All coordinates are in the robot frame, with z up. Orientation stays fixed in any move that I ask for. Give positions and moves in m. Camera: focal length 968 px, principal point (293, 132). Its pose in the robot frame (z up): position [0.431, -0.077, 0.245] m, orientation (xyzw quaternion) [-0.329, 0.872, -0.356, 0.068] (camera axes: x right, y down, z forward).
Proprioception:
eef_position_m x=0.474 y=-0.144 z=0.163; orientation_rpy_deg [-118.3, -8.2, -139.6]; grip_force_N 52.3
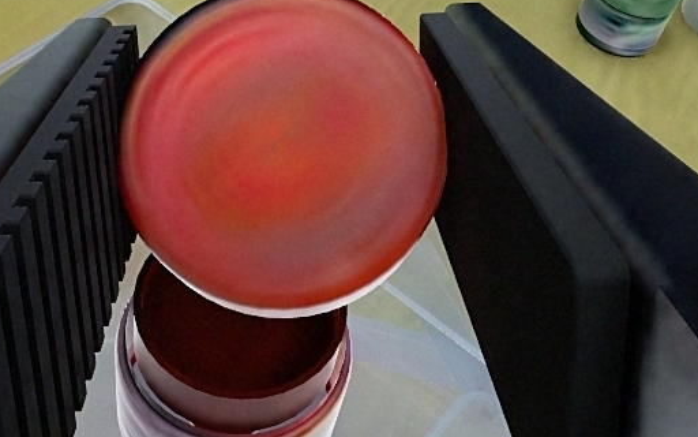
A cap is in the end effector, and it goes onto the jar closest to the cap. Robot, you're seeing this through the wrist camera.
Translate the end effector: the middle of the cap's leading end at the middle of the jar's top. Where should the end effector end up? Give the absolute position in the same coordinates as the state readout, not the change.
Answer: x=0.476 y=-0.142 z=0.135
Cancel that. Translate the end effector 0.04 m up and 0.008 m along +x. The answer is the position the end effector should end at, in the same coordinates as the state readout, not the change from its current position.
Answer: x=0.482 y=-0.144 z=0.203
